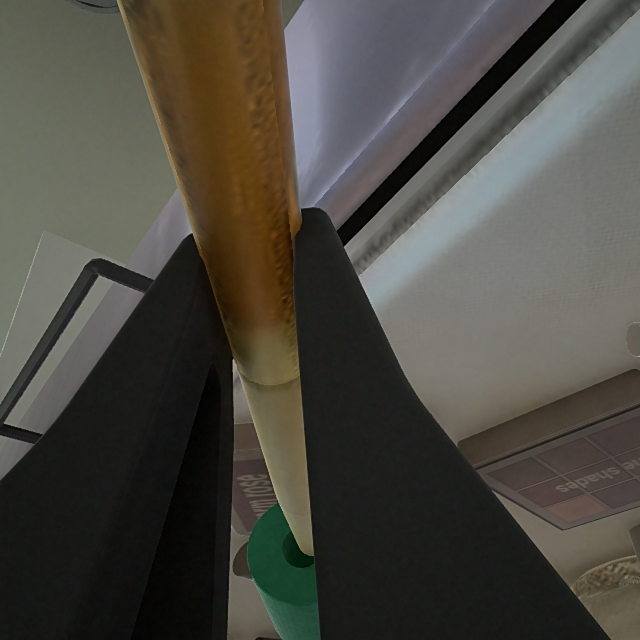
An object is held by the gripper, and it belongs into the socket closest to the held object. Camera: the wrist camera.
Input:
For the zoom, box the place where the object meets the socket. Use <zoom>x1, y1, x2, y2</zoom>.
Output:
<zoom>220, 420, 440, 640</zoom>
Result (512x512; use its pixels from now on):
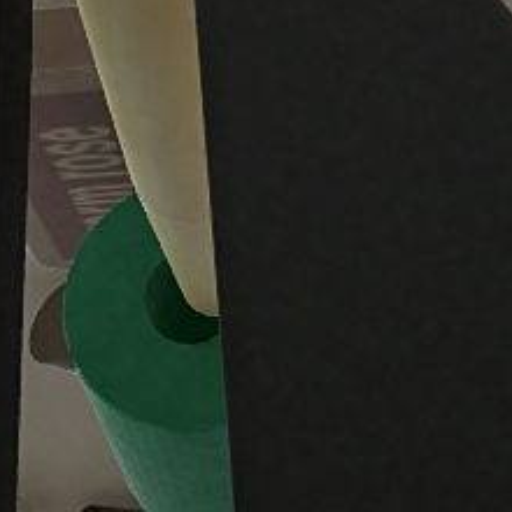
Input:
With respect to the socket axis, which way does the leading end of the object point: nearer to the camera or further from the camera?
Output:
further
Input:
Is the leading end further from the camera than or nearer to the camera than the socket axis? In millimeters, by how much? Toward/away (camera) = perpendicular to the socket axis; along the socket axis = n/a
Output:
7.1 mm nearer
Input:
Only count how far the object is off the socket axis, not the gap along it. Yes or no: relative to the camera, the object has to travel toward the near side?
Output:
No
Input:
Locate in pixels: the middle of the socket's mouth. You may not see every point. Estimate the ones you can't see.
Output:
(190, 296)
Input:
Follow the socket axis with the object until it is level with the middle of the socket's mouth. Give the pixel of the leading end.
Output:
(232, 350)
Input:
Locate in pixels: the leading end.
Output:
(217, 283)
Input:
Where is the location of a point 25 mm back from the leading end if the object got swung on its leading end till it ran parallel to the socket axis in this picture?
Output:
(191, 169)
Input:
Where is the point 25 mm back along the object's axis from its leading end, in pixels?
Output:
(193, 190)
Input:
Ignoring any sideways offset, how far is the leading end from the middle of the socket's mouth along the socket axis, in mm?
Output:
18.2 mm
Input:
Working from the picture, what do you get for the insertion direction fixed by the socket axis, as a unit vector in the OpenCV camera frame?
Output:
[0.08, 0.65, 0.76]
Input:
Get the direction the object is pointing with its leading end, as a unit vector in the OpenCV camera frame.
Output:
[0.07, 0.59, 0.81]
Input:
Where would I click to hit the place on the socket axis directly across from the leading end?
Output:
(172, 226)
